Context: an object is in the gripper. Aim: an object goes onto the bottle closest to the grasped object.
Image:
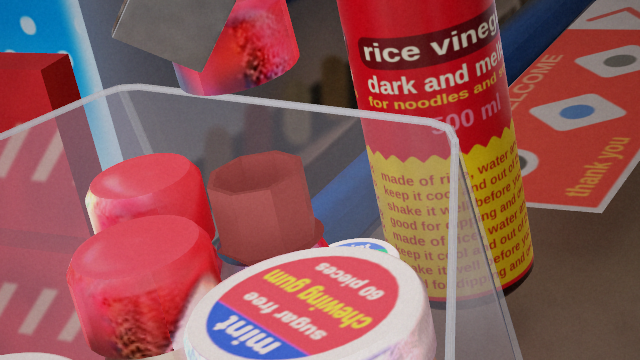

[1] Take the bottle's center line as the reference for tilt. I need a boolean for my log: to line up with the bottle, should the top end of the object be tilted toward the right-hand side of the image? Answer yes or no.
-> yes

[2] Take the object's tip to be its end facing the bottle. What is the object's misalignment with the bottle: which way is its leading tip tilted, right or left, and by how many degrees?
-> Right, 3 degrees

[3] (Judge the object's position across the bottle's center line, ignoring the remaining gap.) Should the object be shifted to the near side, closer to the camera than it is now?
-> Yes

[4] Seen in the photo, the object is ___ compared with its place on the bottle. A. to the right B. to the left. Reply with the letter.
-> A
